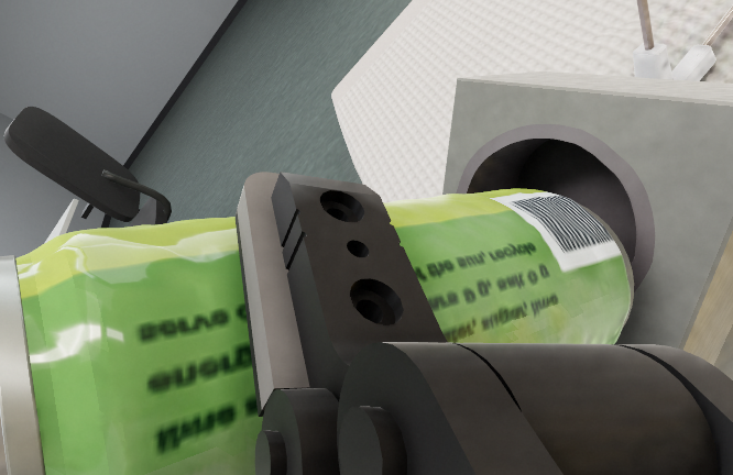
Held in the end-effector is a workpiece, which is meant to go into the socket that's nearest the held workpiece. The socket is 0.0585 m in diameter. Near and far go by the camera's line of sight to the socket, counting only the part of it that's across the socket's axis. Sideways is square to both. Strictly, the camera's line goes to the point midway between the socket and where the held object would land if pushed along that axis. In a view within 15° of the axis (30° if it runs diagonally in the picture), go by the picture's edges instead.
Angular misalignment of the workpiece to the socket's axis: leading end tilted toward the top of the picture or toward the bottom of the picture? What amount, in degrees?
Down, 5.8 deg
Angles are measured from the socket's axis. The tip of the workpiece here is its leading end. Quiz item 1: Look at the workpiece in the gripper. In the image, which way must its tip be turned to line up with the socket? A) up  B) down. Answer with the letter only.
A
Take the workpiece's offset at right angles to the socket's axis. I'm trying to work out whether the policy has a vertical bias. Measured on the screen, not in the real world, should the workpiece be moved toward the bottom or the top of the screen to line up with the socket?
Top
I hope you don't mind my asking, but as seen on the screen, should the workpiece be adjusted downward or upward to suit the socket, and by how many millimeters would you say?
Upward, 15.1 mm
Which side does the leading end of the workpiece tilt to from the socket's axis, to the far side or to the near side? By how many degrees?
Far side, 3.5 deg
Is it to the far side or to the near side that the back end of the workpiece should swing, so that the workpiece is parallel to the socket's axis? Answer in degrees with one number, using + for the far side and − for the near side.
3.5
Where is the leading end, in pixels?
(540, 276)
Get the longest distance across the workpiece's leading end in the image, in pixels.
175 px
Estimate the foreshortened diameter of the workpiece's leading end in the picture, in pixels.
152 px
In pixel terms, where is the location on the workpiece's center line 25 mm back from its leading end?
(492, 291)
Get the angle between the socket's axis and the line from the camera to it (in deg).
33.2 deg
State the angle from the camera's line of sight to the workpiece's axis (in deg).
31.8 deg
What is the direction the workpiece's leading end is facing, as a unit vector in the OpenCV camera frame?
[0.83, -0.12, 0.54]
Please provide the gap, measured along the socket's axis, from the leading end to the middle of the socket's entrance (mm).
9.9 mm
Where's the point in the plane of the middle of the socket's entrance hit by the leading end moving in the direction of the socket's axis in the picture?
(557, 268)
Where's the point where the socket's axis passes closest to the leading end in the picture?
(518, 233)
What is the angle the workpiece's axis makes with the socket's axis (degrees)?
6.8 deg
